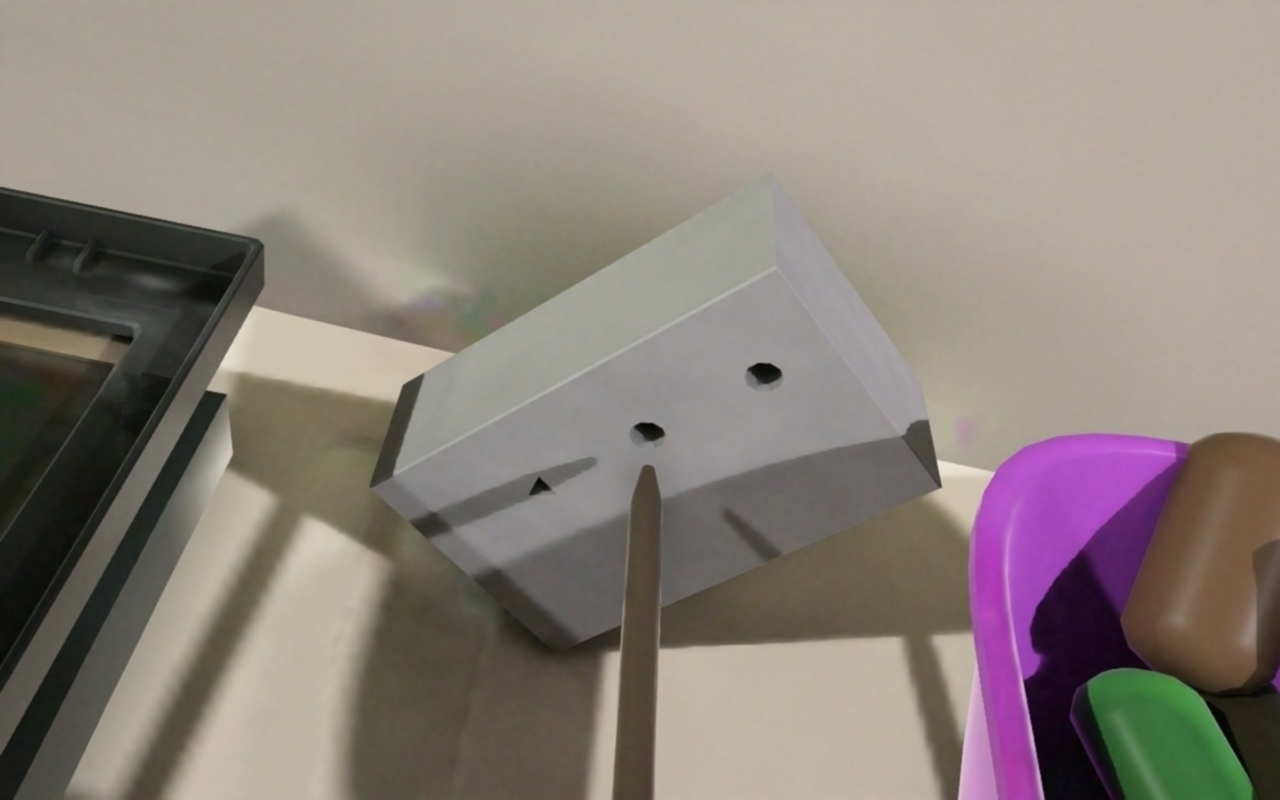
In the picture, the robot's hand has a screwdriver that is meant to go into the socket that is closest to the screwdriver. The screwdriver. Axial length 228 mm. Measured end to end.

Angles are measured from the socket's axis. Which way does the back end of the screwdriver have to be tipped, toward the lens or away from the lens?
Away from the lens
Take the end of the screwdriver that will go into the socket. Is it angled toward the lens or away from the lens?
Away from the lens
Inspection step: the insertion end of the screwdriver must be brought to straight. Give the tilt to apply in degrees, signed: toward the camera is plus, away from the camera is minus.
4°
